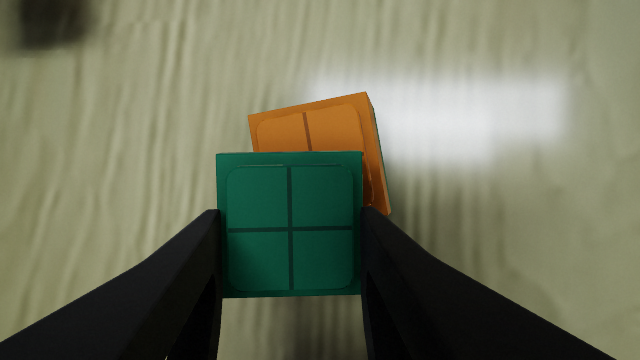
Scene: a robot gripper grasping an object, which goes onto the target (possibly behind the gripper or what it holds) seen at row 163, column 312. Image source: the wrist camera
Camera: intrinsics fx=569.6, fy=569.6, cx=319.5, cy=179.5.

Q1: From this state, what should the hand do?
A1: Tilt the object's tail end 12° left and 6° toward the top of the picture, pivoting on its leading end. Roll it 9° counterclockwise, as seen from its tail end. Move the object 3.6 mm right and 13.5 mm toward the top of the picture. Then push it straight on.

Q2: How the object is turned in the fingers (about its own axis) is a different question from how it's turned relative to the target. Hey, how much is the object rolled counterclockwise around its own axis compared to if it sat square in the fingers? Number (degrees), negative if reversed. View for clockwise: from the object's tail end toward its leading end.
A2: 0
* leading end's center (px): [291, 219]
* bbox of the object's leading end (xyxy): [221, 150, 359, 287]
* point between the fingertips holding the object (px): [291, 230]
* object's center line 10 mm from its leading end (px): [290, 225]
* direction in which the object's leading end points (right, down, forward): [-0.04, -0.07, 1.00]

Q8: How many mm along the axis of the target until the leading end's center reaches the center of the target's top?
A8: Hard to tell from nearly end-on: roughly 0 to 15 mm. A look from the side would settle it.
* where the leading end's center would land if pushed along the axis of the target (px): [298, 217]
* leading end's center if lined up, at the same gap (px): [306, 161]
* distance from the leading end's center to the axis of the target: 14.0 mm
